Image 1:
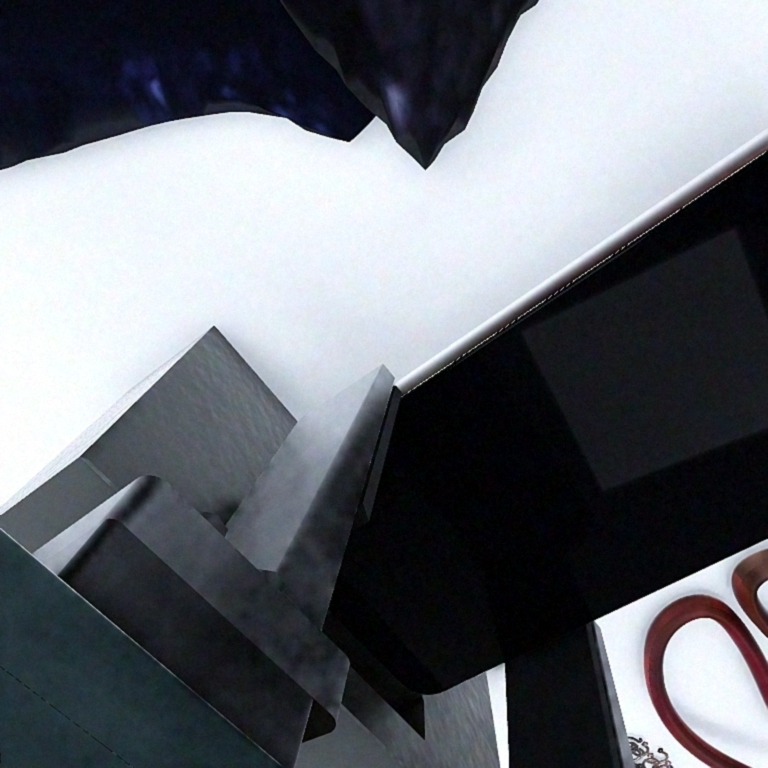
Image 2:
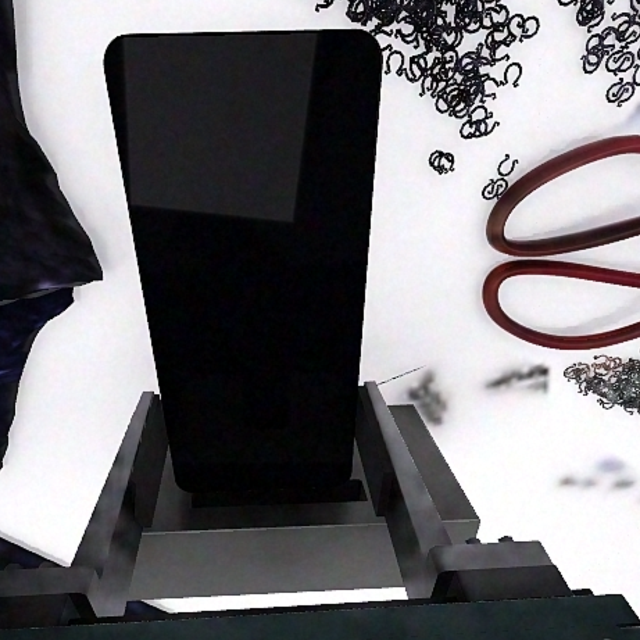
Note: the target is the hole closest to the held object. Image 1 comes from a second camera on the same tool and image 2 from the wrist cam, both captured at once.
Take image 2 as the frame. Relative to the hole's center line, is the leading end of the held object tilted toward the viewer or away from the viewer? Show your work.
If it were straight, the held object would be seen about 46° from end-on
It's seen about 44° from end-on
Its rear end leans 46 - 44 = 2° toward the viewer, so its leading end points away from the viewer
So: Away

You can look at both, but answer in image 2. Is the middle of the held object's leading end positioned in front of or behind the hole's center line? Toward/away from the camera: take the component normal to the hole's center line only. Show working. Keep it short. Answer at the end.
Image 2: leading end at [264, 480], hole at [277, 493]
Image 1: leading end at [334, 598], hole at [339, 631]
Let g be the gap along the axis, d the offset away from image 2's camera, and s the offset to the right in image 2
s ≈ -5.6 mm
In image 2 it looks 5.0 mm out along the axis: 0.71 g + 0.71 d + 0.01 s = 5.0
In image 1 it looks -7.7 mm across the axis (down is positive): -0.57 d + 0.82 s = -7.7
Solving: g = 1.7 mm, d = 5.5 mm
So: Behind

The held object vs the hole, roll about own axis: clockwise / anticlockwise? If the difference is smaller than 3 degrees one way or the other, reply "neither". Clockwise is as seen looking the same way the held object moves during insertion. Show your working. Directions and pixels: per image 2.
Across its leading end, its midline runs from [186, 483] to [341, 477]
Matched to the hole, that would run from [185, 485] to [341, 475]
So it's rolled about 1° clockwise
So: neither
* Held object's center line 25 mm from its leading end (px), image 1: [413, 553]
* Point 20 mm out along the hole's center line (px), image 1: [405, 596]
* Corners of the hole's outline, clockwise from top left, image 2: [190, 485], [361, 479], [368, 501], [186, 508]
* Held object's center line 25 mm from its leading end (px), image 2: [262, 434]
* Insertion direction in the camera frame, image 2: [-0.01, 0.90, 0.43]
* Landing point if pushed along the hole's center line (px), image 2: [264, 483]
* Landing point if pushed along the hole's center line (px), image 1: [329, 600]

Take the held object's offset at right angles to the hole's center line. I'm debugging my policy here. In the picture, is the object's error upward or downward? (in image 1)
Upward
